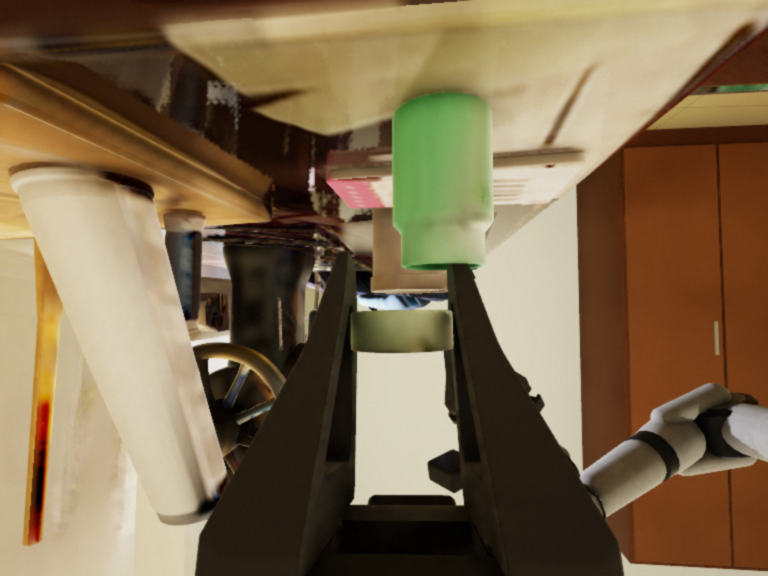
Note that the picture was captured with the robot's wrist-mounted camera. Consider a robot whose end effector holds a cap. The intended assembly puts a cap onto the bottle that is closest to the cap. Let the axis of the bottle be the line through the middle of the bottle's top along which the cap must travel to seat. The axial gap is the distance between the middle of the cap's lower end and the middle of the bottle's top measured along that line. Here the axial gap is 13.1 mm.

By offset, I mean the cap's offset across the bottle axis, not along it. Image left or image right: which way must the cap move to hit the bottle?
Image right
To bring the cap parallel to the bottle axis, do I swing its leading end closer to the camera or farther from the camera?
closer
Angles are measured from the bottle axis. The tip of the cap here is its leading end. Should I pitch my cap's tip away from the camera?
No.
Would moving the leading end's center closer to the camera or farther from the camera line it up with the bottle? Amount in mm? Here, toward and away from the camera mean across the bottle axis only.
Unclear from this view: probably between 0.0 mm and 12.0 mm farther. A closer look or another angle would help.
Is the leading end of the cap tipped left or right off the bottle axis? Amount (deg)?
left, 1.1°
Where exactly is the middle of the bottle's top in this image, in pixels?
[442, 267]
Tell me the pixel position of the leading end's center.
[401, 311]
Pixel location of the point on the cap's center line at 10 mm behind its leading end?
[401, 345]
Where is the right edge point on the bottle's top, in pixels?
[485, 266]
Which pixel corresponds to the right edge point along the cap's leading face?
[452, 310]
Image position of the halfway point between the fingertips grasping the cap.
[399, 255]
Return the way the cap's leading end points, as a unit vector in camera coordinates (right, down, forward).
[-0.02, -1.00, 0.08]
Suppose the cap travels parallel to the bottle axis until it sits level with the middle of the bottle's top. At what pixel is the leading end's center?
[400, 266]
